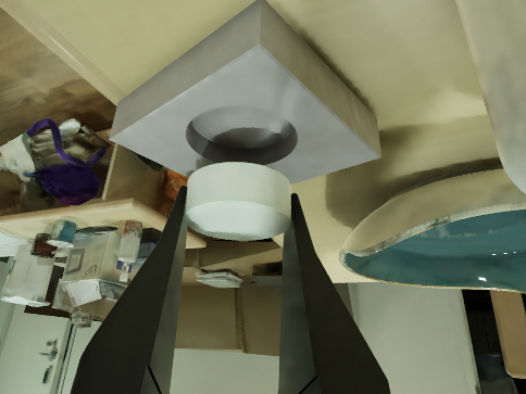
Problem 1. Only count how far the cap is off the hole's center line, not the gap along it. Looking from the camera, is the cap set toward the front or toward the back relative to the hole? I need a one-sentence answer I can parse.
It is set toward the back.
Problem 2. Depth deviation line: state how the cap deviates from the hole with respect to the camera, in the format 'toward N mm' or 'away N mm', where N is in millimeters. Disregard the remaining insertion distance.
away 13.3 mm
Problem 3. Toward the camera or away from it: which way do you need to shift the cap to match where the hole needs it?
Toward
